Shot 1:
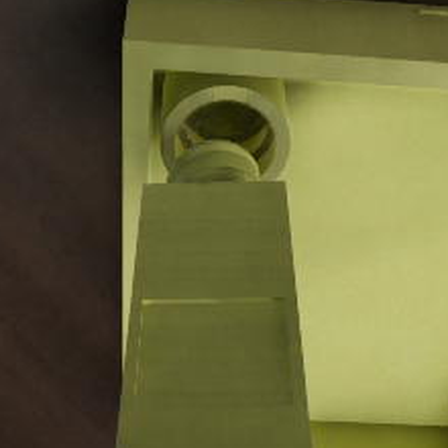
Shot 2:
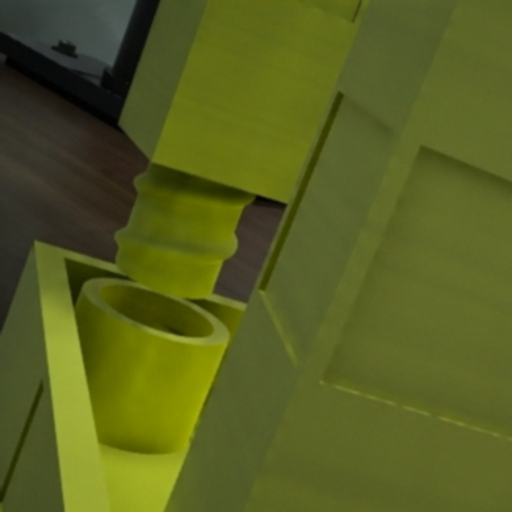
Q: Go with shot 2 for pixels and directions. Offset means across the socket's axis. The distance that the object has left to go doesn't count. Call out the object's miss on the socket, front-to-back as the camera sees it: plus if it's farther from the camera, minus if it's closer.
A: -3 mm
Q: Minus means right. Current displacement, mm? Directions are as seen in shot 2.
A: 1 mm
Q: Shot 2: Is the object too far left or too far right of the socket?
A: left
